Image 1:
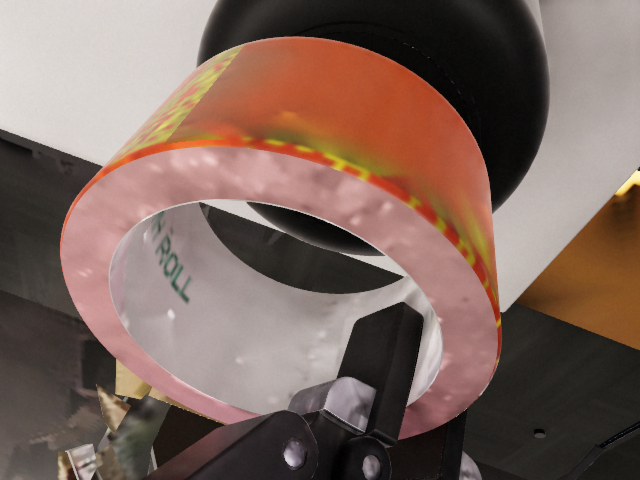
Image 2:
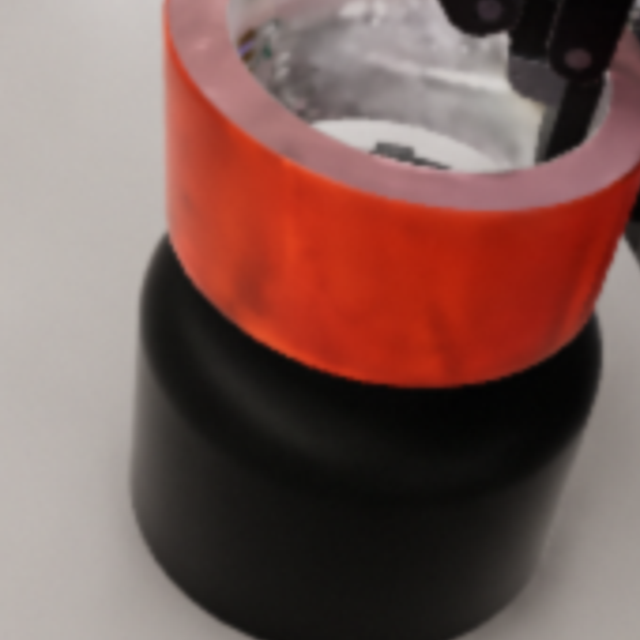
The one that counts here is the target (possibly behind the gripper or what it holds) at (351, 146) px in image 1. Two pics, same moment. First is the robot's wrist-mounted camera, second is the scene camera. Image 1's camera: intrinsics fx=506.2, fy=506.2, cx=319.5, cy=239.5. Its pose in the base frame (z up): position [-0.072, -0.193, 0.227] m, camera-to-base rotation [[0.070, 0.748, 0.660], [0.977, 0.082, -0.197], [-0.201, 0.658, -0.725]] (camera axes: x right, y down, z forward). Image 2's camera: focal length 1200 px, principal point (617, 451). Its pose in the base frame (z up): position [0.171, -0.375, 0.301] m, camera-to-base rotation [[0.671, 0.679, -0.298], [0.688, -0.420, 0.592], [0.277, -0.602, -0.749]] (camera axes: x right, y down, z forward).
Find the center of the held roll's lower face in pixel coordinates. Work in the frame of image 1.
(315, 205)
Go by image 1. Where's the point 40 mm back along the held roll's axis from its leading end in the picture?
(280, 305)
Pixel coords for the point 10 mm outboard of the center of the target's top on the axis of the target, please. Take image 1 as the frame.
(346, 163)
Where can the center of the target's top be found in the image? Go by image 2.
(389, 269)
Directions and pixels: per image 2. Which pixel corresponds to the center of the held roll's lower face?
(394, 225)
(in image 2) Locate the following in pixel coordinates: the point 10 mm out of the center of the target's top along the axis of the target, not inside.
(395, 240)
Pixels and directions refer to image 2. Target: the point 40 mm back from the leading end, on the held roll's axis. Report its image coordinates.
(420, 79)
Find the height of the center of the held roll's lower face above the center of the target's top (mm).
23.2 mm
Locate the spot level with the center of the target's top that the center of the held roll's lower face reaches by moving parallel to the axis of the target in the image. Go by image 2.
(381, 296)
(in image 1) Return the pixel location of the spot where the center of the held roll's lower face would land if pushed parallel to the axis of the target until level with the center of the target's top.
(329, 162)
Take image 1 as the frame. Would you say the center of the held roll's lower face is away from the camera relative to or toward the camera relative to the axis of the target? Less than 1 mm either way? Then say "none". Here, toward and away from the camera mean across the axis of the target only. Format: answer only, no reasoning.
Away
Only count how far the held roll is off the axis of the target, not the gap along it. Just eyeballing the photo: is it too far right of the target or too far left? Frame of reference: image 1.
It's too far left.
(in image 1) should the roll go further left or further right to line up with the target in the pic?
further right
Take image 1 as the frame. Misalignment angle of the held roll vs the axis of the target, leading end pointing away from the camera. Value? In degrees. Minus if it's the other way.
1
